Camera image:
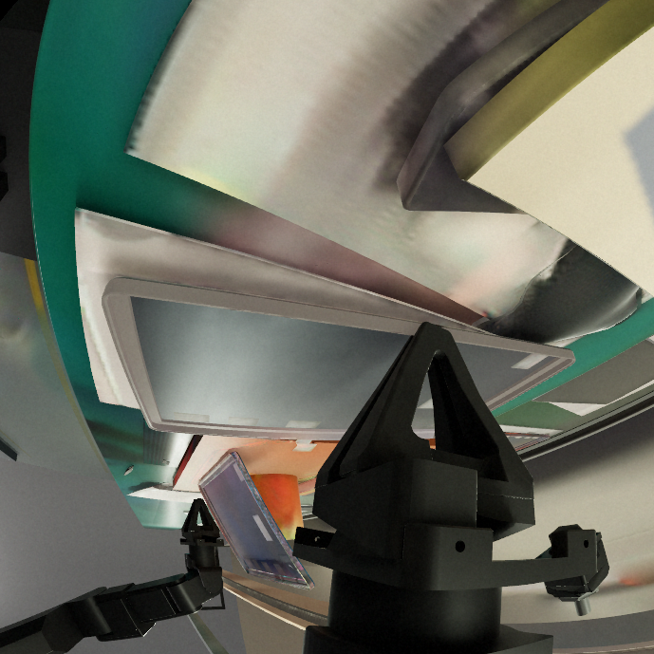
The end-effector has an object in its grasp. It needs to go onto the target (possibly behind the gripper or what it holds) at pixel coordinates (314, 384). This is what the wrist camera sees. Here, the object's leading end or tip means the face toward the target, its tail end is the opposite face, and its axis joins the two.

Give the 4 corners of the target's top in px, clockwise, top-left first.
[68, 207], [555, 355], [402, 435], [99, 401]
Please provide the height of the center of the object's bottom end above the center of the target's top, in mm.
15.6 mm
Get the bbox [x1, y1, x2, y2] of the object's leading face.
[105, 270, 575, 429]
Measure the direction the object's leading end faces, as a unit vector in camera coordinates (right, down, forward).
[-0.17, -0.87, 0.47]
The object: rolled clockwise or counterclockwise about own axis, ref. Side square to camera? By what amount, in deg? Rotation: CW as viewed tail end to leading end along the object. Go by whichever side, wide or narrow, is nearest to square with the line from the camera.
Clockwise, 23 degrees
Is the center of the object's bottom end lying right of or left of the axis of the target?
Right
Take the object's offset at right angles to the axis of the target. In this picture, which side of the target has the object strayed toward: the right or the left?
It has strayed toward the right.
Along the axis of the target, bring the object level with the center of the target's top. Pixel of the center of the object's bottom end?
[343, 368]
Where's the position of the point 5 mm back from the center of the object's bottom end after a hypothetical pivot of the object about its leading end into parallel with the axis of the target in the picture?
[347, 399]
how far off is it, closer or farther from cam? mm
closer, 21.0 mm
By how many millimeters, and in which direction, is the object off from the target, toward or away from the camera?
21.0 mm toward the camera
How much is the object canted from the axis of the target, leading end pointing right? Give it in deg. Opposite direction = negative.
0
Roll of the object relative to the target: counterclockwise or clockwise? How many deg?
Counterclockwise, 9 degrees
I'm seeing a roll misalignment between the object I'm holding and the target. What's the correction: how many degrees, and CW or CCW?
9° CW
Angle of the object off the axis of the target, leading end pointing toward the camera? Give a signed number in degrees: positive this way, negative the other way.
1
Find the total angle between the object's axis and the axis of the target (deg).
1 degree
